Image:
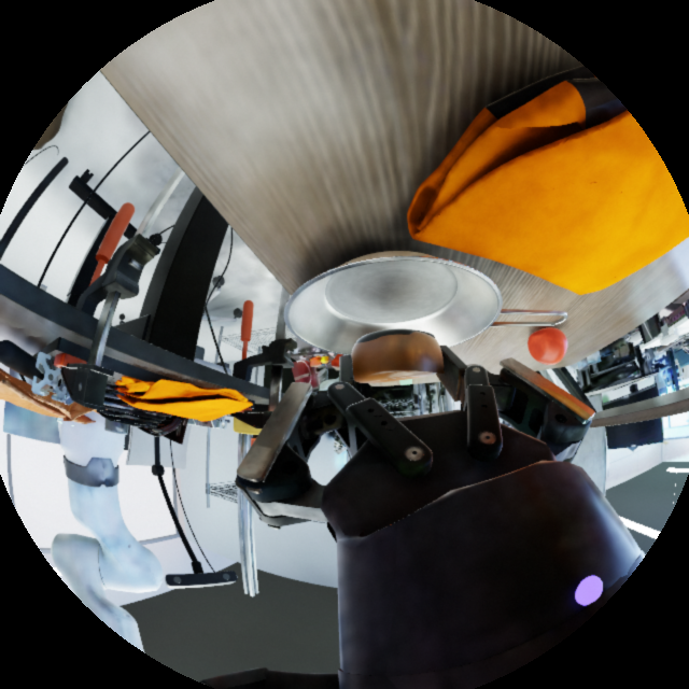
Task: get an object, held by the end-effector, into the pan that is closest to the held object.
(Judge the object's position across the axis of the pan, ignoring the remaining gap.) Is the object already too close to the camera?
No
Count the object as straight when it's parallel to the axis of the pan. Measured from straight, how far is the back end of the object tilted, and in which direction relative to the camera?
8°, away from the camera
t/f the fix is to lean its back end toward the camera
true
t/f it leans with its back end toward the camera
false
